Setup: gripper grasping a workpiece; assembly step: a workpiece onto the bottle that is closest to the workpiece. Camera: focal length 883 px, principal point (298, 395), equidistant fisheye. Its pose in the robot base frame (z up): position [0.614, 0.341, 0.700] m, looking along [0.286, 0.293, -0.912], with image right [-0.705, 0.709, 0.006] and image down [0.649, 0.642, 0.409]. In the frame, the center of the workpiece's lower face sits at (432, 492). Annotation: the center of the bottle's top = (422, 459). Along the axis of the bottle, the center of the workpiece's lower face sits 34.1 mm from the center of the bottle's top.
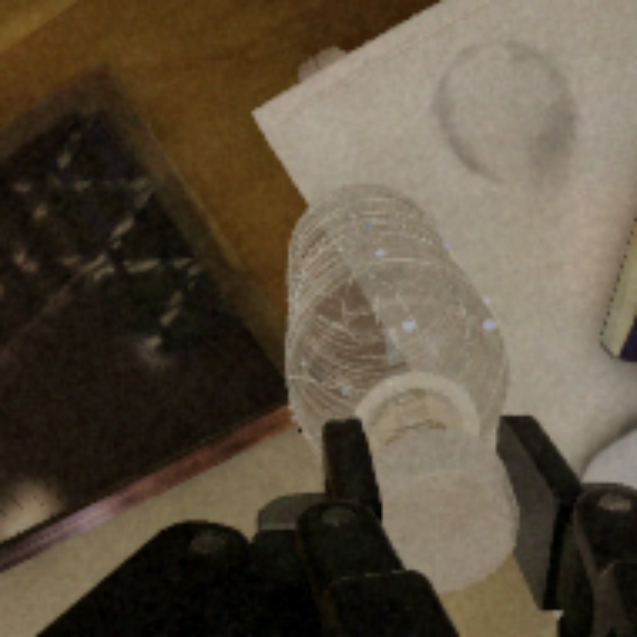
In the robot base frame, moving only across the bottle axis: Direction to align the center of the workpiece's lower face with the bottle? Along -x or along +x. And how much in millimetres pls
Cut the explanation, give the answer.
6 mm +x
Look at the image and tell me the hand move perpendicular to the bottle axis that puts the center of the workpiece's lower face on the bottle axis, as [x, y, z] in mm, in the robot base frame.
[5.6, 10.1, 0.0]
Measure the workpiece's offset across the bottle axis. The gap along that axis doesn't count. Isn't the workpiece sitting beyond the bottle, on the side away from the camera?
No
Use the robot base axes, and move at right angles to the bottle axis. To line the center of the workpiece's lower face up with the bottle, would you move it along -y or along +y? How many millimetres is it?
10 mm +y
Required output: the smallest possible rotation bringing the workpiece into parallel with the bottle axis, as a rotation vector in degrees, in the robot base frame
[5, -4, 0]
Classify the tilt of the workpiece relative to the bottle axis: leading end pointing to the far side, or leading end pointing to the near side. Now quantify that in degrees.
5.8° to the near side
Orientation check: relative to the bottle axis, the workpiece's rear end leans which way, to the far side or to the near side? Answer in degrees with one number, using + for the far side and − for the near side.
5.8
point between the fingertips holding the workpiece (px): (427, 466)
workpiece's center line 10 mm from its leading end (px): (440, 525)
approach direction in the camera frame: [-0.01, -0.41, 0.91]
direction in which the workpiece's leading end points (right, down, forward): [-0.02, -0.50, 0.87]
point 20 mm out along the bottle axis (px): (434, 504)
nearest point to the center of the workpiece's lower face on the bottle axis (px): (444, 540)
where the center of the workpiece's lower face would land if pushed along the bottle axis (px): (411, 415)
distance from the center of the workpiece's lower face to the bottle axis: 12 mm
